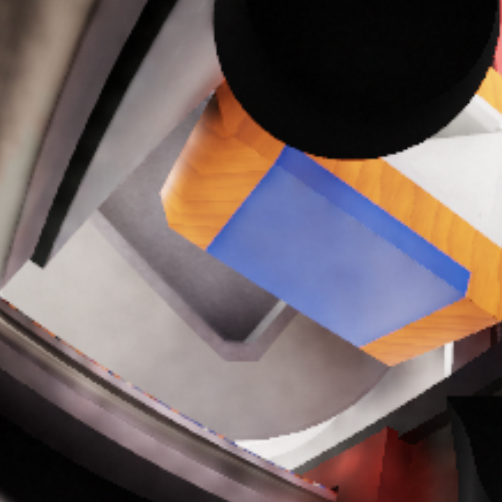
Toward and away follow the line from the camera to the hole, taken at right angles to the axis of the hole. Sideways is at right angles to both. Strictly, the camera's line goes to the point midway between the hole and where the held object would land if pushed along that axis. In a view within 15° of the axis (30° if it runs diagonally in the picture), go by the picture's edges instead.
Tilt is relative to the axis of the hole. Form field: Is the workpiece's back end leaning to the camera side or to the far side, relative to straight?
The back end leans 3° to the camera side.
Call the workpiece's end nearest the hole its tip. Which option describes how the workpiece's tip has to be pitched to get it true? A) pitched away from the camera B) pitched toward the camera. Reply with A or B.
B
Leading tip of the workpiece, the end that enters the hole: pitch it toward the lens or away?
Toward the lens
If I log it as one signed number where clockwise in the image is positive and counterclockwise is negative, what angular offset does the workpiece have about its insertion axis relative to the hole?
-14°
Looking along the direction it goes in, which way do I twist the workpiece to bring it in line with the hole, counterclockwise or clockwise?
Twist it 14° clockwise.
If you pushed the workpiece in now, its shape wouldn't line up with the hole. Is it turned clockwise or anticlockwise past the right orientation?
It's turned anticlockwise past it.
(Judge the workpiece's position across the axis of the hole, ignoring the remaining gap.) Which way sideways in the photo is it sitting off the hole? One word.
right
